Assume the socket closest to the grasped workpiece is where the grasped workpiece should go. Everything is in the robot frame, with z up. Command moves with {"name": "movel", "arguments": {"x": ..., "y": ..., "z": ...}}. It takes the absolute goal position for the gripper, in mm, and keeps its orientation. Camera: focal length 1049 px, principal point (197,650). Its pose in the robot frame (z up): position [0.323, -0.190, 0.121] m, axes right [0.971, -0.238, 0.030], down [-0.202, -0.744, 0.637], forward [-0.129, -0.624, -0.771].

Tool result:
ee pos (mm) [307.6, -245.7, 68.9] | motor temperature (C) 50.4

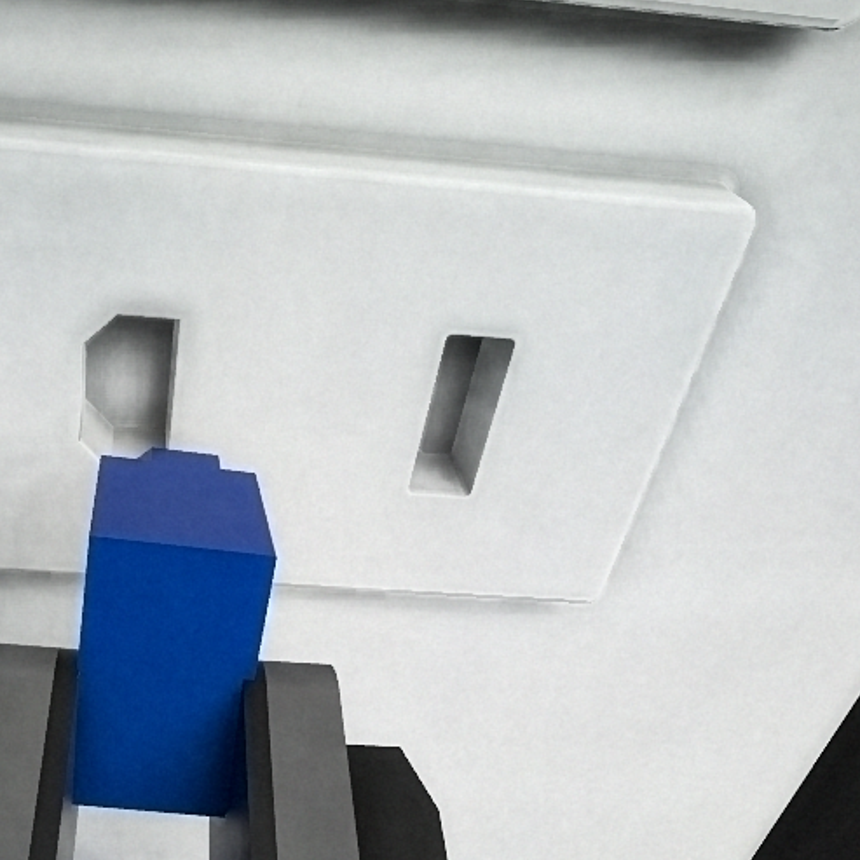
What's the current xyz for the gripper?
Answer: [307.6, -245.7, 68.9]
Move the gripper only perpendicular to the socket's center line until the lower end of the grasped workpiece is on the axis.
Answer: {"name": "movel", "arguments": {"x": 304.0, "y": -244.7, "z": 68.9}}
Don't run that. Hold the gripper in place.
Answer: {"name": "movel", "arguments": {"x": 307.6, "y": -245.7, "z": 68.9}}
